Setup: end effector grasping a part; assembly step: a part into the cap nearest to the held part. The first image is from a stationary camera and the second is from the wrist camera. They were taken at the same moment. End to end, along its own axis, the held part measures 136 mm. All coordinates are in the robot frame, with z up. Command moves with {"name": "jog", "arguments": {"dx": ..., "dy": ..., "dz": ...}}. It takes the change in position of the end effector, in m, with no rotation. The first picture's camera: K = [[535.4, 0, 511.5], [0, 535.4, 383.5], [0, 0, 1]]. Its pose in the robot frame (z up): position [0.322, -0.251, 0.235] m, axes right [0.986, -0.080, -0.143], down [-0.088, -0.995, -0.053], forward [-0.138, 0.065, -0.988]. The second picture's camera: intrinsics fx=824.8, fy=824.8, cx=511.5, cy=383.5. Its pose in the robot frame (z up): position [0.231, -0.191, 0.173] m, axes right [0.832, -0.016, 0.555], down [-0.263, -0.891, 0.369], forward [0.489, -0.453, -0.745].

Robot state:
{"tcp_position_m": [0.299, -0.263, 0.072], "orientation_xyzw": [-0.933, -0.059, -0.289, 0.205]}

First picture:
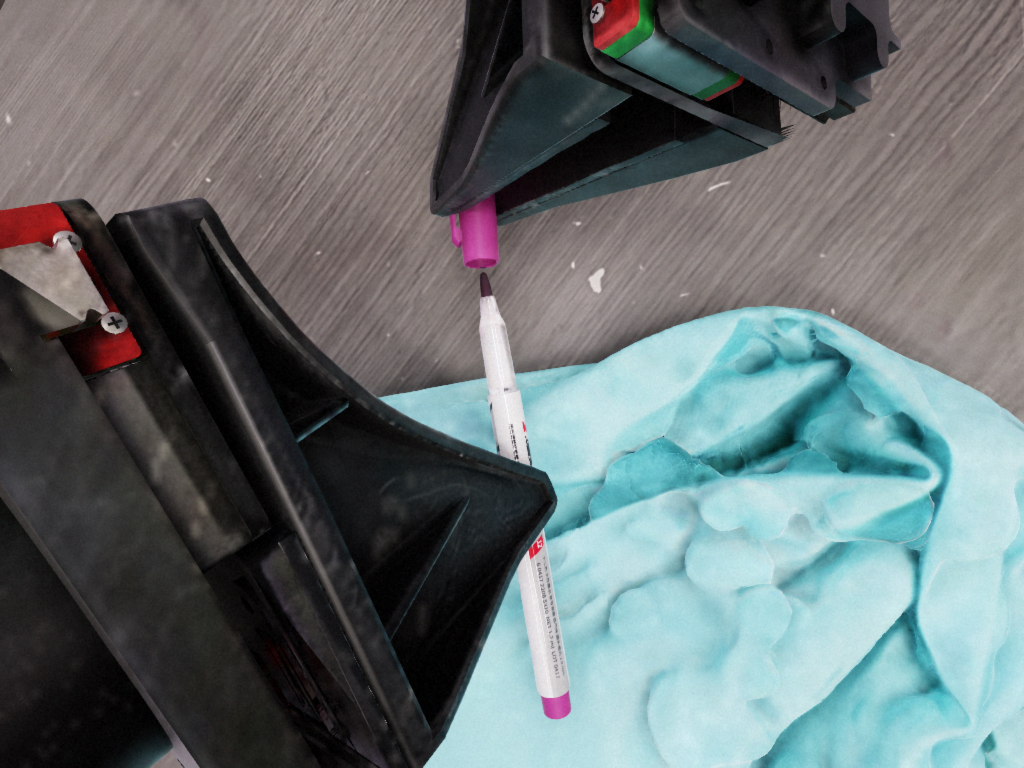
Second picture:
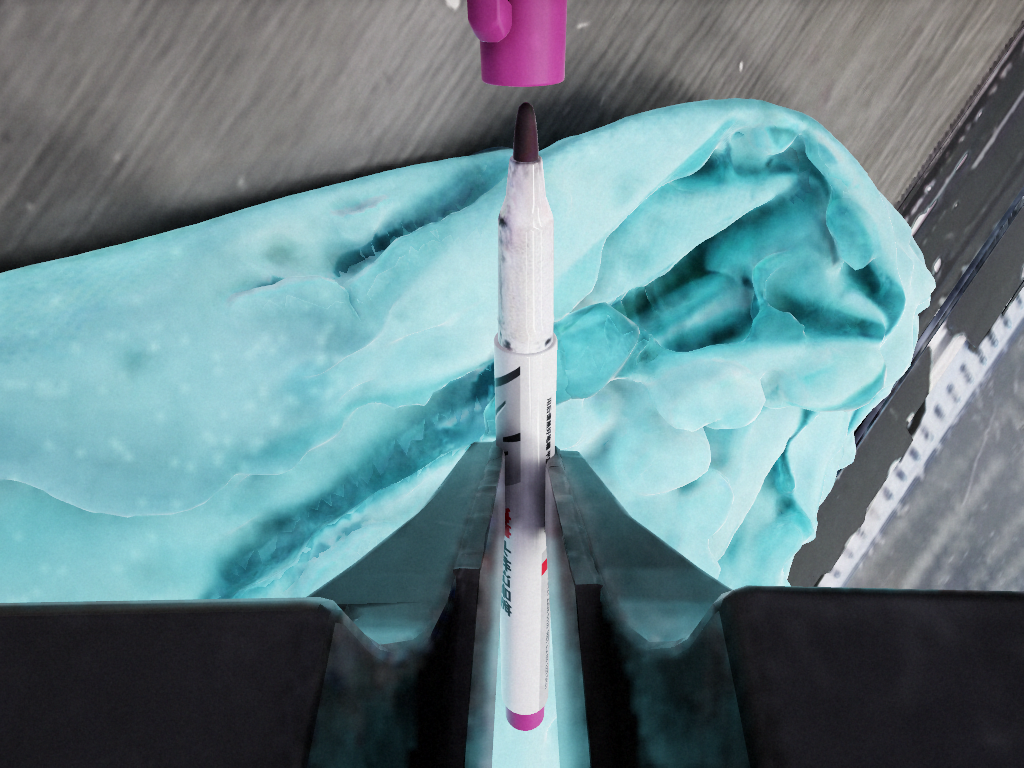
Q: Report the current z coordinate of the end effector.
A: 0.072 m
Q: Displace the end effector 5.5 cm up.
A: {"name": "jog", "arguments": {"dx": 0.000, "dy": 0.000, "dz": 0.055}}
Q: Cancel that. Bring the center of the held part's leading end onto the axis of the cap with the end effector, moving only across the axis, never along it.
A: {"name": "jog", "arguments": {"dx": 0.000, "dy": 0.000, "dz": 0.000}}
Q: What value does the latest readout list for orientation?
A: [-0.933, -0.059, -0.289, 0.205]
